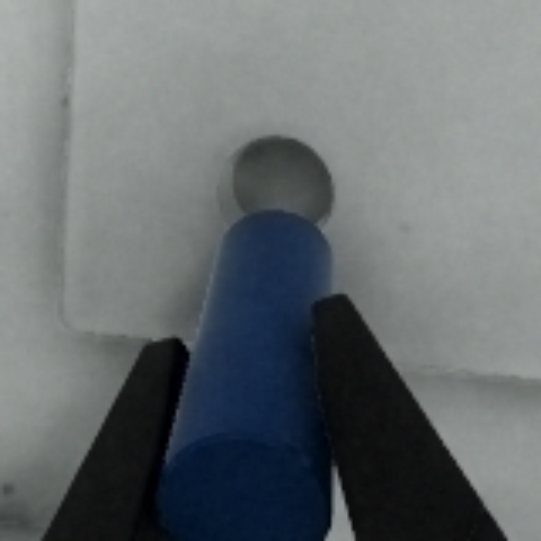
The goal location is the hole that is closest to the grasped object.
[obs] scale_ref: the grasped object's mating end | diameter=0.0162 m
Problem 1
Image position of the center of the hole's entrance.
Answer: (275, 193)
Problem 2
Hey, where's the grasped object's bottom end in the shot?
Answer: (275, 262)
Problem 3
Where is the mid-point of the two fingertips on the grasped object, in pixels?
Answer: (250, 347)
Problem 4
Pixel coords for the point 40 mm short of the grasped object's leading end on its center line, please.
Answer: (250, 441)
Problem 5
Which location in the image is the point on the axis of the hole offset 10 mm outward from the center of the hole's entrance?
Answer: (267, 203)
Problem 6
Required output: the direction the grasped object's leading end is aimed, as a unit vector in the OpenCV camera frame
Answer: [0.10, -0.31, 0.94]
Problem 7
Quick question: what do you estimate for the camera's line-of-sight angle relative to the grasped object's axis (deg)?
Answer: 26°
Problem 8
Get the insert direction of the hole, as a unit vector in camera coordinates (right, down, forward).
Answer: [0.15, -0.07, 0.99]
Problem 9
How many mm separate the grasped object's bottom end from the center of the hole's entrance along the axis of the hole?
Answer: Hard to tell when looking along the axis: probably 0 to 13 mm. A look from the side would help.
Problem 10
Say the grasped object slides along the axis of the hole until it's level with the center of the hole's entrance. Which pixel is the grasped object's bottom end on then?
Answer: (281, 250)
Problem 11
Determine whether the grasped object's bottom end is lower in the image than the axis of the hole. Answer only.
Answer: Yes
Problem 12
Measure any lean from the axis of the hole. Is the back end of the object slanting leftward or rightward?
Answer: It slants rightward.
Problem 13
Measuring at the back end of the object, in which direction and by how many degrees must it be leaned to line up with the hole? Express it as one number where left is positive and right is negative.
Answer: +3°
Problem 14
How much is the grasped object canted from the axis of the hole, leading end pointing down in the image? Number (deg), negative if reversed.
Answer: -14
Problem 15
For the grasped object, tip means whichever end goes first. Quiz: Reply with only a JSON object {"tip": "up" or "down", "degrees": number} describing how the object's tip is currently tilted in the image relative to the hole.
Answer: {"tip": "up", "degrees": 14}
